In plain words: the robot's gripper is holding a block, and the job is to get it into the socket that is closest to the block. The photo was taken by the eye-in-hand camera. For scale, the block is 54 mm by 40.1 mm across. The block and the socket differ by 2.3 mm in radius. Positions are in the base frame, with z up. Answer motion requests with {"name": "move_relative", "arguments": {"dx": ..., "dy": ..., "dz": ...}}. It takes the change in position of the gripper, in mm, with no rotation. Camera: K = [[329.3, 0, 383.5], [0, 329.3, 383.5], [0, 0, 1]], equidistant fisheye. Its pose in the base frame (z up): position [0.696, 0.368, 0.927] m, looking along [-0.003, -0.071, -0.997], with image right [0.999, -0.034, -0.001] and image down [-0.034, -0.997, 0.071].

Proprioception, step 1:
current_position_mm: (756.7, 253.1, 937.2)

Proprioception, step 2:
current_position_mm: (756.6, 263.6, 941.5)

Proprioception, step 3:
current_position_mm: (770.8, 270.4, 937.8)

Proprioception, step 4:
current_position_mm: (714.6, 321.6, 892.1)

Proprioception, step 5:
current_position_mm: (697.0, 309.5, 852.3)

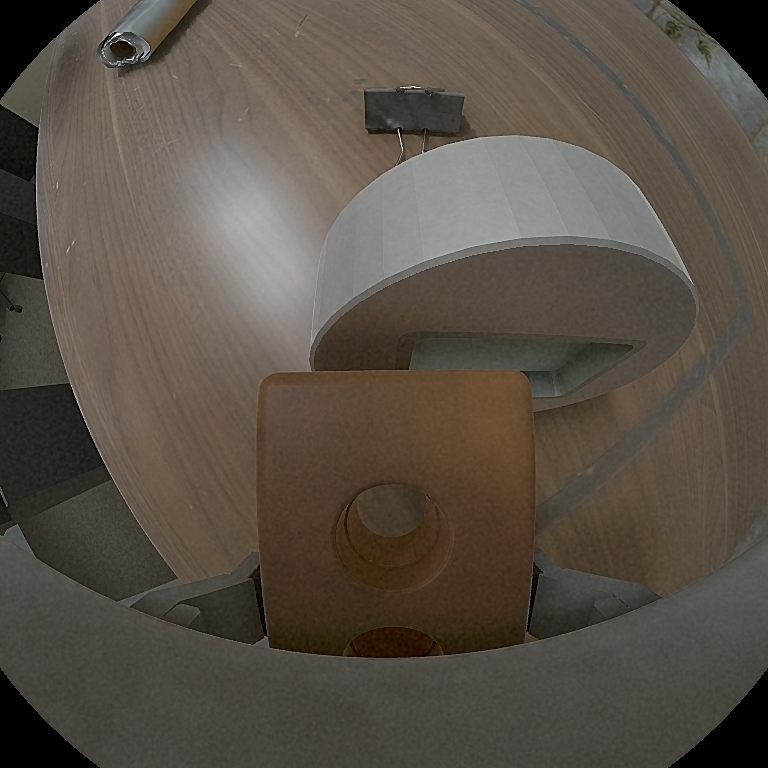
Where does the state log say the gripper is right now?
(697.0, 309.5, 852.3)

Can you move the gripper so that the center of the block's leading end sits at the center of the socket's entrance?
{"name": "move_relative", "arguments": {"dx": 33.0, "dy": 1.4, "dz": -8.1}}

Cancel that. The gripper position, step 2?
(756.6, 263.6, 941.5)
